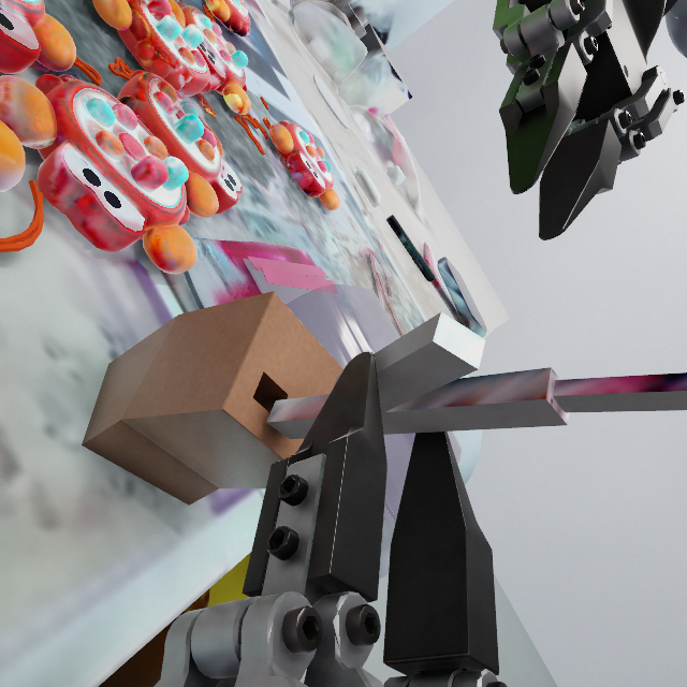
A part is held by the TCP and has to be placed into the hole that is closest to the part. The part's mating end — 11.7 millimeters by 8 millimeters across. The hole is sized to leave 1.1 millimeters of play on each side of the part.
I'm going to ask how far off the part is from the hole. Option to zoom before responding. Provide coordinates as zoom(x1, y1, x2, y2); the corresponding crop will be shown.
zoom(190, 340, 370, 520)
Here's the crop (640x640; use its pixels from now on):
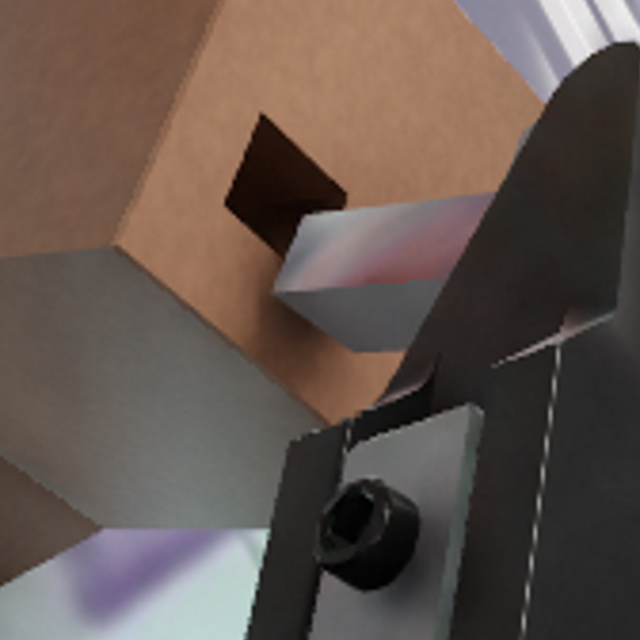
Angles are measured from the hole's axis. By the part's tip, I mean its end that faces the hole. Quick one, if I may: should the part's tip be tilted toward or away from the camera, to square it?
Toward
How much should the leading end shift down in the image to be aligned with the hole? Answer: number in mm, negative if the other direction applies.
-7.9
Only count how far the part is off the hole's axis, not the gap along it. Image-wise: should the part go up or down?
Up
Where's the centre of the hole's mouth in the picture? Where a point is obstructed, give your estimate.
(288, 200)
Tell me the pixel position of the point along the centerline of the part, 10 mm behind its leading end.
(403, 279)
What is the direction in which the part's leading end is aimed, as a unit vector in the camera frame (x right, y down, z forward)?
[-0.73, 0.13, 0.67]
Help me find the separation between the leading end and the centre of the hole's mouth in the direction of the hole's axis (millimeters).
2.8 mm
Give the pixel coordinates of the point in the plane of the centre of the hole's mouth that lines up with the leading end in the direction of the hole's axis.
(305, 286)
